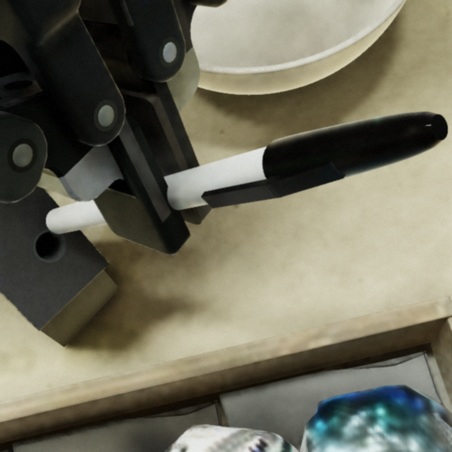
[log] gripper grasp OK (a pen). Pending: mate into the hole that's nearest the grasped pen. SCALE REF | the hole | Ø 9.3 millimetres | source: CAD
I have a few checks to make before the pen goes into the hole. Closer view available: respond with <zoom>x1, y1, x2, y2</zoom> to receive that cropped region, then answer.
<zoom>0, 150, 150, 300</zoom>
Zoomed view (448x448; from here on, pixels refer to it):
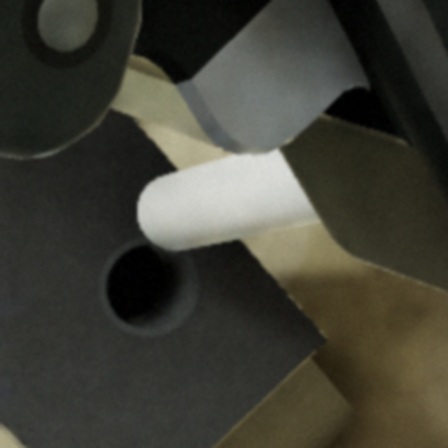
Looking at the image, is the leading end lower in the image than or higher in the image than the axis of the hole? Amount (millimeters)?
Higher, 8.4 mm
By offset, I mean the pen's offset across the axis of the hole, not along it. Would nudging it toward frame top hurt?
Yes
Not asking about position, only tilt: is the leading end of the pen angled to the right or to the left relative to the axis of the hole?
Left
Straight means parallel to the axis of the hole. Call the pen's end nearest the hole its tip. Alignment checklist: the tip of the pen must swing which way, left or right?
right
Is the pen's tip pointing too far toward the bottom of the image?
Yes
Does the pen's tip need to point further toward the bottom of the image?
No
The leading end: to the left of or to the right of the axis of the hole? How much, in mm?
Right, 0.5 mm
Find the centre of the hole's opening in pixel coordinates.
[149, 286]
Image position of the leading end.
[170, 213]
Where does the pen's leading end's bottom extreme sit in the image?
[172, 251]
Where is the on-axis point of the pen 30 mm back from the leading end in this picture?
[283, 185]
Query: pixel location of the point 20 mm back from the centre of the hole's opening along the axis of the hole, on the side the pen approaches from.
[200, 303]
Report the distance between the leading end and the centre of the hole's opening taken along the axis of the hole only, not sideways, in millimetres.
7.4 mm
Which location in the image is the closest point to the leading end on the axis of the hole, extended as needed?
[167, 292]
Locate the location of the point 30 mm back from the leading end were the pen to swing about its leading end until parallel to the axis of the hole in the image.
[254, 230]
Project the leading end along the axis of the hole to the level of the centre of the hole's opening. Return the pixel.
[152, 210]
